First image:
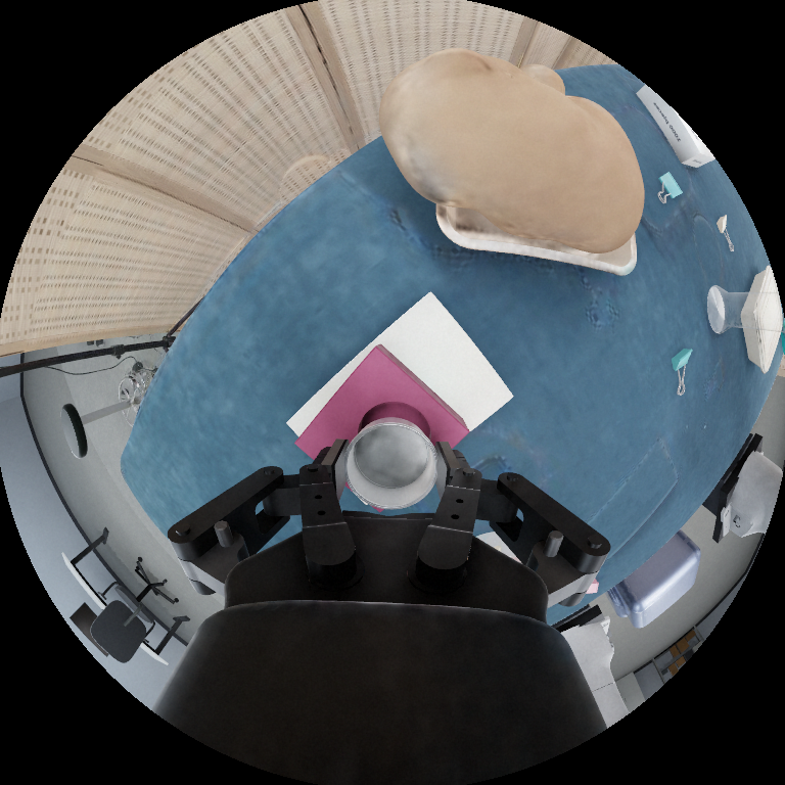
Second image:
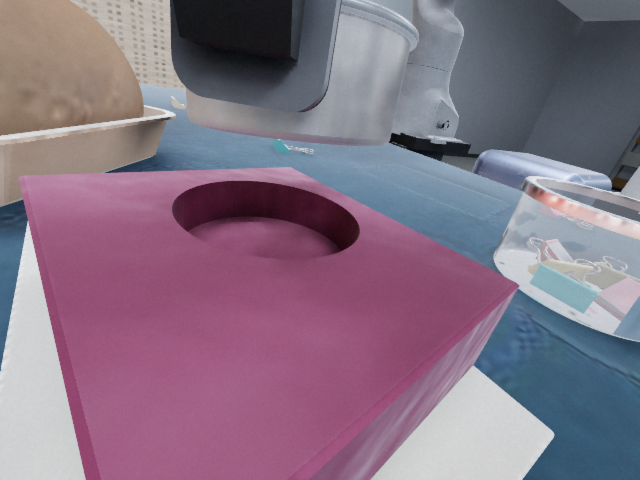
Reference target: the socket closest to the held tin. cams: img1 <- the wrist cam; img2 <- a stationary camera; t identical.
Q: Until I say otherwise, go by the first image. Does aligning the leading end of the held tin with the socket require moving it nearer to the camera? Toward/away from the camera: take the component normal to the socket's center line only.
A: yes
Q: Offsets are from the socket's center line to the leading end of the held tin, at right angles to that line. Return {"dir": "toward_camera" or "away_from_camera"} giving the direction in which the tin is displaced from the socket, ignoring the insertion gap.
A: {"dir": "away_from_camera"}
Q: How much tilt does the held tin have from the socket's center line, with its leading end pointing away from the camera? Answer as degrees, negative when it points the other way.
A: 5
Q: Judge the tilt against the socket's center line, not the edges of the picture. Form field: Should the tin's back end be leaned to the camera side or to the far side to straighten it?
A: The back end should be leaned 5° to the far side.
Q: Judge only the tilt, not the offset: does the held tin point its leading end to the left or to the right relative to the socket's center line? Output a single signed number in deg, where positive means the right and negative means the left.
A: -3
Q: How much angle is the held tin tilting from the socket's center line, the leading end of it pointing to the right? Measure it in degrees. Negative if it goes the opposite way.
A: -3
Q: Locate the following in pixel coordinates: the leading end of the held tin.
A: (391, 454)
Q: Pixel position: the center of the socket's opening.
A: (394, 437)
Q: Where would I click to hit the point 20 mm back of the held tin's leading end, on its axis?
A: (391, 468)
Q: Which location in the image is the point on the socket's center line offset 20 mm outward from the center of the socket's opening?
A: (391, 449)
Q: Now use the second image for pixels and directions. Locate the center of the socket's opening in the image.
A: (271, 211)
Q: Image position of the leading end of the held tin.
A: (292, 132)
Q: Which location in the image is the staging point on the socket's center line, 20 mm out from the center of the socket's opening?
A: (281, 136)
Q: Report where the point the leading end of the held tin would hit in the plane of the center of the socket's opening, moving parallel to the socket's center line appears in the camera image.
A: (280, 213)
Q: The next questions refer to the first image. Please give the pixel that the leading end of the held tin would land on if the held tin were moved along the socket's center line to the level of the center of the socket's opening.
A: (394, 440)
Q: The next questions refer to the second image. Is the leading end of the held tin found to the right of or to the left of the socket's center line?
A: right
